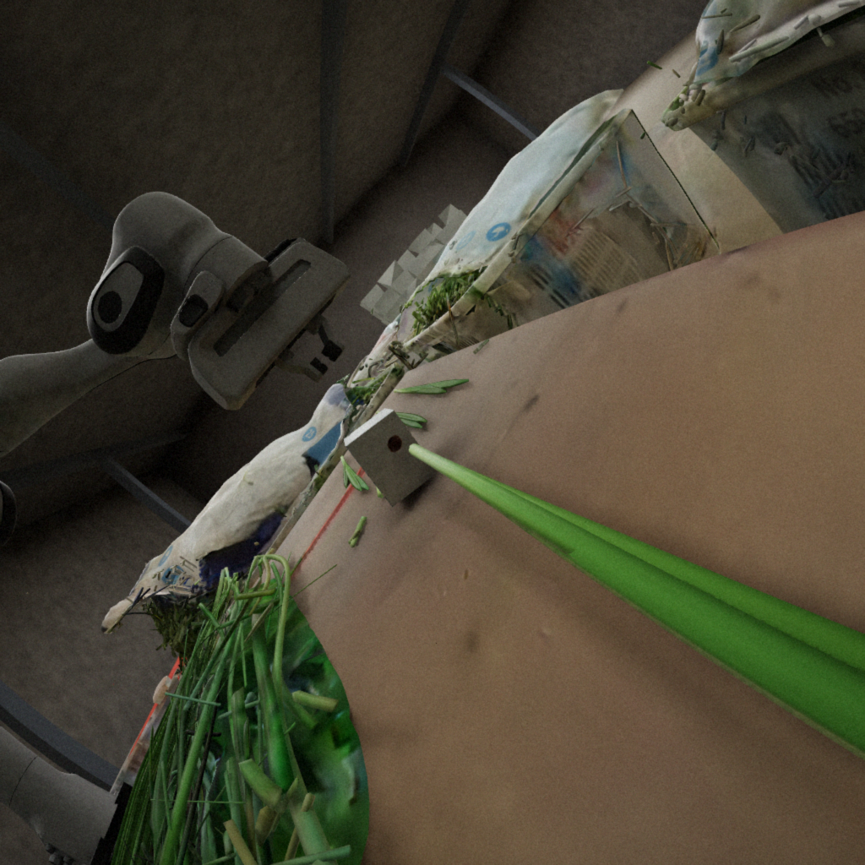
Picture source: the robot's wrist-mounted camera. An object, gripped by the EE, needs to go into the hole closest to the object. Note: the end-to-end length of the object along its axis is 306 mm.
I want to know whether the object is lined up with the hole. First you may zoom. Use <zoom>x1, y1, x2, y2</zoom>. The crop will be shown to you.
<zoom>360, 390, 460, 490</zoom>
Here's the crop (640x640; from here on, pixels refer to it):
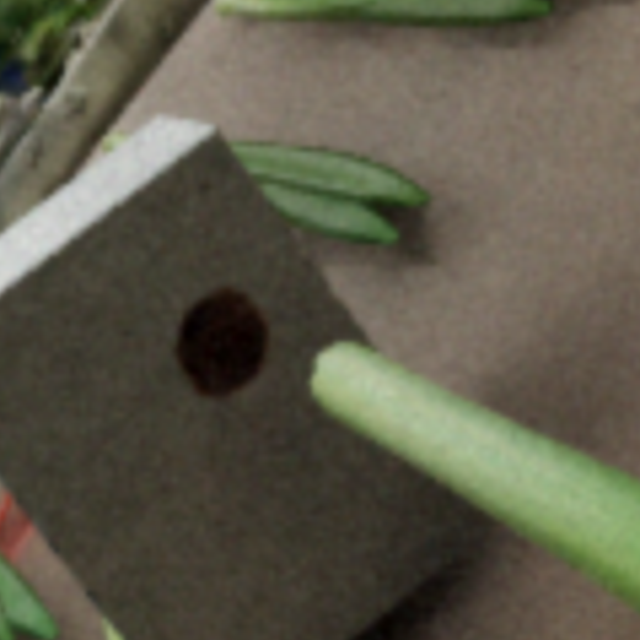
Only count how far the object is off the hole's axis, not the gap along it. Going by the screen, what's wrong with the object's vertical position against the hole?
It's low
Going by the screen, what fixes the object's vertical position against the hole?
Bring it higher
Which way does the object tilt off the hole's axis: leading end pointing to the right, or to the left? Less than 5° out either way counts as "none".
none
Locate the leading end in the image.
(339, 376)
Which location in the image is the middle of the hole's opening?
(222, 343)
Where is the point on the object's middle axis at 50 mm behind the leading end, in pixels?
(557, 501)
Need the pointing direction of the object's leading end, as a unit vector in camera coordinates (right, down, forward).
[-0.24, -0.08, 0.97]
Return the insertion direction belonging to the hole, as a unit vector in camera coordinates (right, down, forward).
[-0.22, -0.08, 0.97]
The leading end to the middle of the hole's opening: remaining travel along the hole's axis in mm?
Can't tell exactly when looking along the axis: roughly 0 to 19 mm. A side view would settle it.
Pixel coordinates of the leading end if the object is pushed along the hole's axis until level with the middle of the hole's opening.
(304, 354)
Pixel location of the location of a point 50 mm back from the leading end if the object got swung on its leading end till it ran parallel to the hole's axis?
(537, 501)
